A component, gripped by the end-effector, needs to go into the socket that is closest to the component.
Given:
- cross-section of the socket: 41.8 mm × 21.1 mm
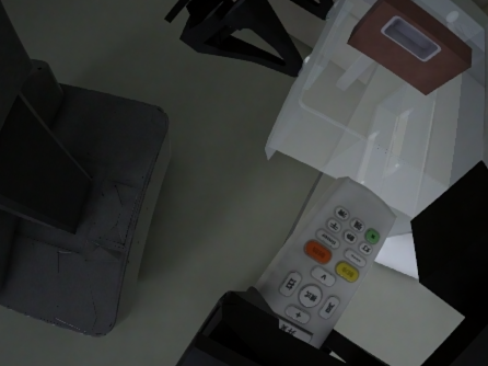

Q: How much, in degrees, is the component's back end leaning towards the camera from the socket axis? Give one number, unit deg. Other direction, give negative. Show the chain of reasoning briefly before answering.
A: If it were straight, the component would be seen about 66° from end-on
It's seen about 76° from end-on
Its back end leans 76 - 66 = 10° further from the camera, so its leading end points nearer to the camera
Final answer: -10
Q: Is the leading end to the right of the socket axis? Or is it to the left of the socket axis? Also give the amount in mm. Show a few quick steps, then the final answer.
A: Leading end at [369, 193], socket at [411, 39]
Gap along the axis ≈ 143.6 mm
Pushed straight in, it lands at [411, 39]
Its miss has a component of 0.6 px to the right
Scale that way ≈ 1.26 px/mm
Offset = 0.6 / 1.26 = 0.5 mm
Final answer: 0.5 mm right
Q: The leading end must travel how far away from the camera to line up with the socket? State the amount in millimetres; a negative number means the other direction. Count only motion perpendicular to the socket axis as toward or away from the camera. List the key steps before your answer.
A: Leading end at [369, 193], socket at [411, 39]
Gap along the axis ≈ 143.6 mm
Pushed straight in, it lands at [411, 39]
Its miss has a component of 0.4 px nearer to the camera
Scale that way ≈ 0.93 px/mm
Offset = 0.4 / 0.93 = 0.4 mm
Final answer: 0.4
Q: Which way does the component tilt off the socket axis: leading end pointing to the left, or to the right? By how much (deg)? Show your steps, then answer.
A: Leading end at [369, 193]
50 mm back along its center line: [321, 267]
If it were straight, that would be at [345, 277]
The difference has a component of 26.4 px to the left
At about 1.84 px/mm, that's 26.4 / 1.84 = 14.3 mm
Its back end leans asin(14.3 / 50) = 17° that way, so its leading end points to the right
Final answer: 17° right
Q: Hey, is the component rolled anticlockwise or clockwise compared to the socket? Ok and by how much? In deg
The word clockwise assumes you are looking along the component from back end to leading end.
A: 0°
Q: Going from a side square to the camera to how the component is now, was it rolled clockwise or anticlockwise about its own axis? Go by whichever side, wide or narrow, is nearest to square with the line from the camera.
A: Clockwise
